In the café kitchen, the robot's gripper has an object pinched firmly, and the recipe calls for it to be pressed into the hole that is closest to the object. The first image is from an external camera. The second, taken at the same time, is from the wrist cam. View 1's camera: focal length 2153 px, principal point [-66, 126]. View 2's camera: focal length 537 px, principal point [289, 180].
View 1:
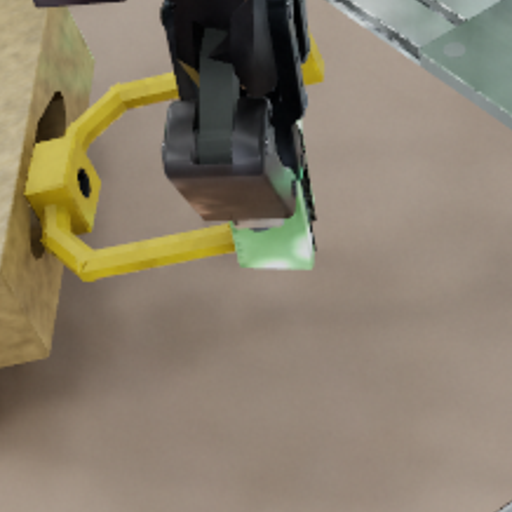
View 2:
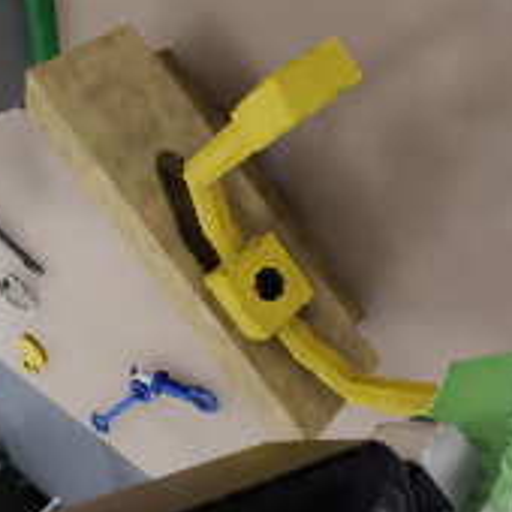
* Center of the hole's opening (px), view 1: [48, 172]
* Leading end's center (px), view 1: [41, 192]
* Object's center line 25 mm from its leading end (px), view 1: [108, 177]
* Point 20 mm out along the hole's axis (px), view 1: [100, 159]
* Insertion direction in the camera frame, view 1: [-0.89, 0.23, 0.39]
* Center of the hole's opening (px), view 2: [232, 248]
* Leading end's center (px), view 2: [250, 287]
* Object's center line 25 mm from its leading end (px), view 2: [281, 282]
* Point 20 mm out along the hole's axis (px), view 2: [253, 238]
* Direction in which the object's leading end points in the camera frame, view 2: [-0.45, 0.24, 0.86]
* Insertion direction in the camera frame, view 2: [-0.43, 0.27, 0.86]
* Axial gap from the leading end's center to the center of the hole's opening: 1.0 mm
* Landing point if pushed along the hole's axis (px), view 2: [249, 287]
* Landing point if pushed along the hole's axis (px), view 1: [39, 192]
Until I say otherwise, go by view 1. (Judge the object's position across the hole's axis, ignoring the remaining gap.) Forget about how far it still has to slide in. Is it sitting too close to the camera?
Yes
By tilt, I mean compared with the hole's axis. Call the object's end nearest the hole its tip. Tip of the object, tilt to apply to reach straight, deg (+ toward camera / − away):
2°
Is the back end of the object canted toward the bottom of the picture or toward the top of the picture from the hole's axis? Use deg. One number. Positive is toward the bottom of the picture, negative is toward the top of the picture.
1
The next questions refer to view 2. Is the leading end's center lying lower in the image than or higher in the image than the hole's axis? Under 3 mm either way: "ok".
Lower
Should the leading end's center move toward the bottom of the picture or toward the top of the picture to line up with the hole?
Up
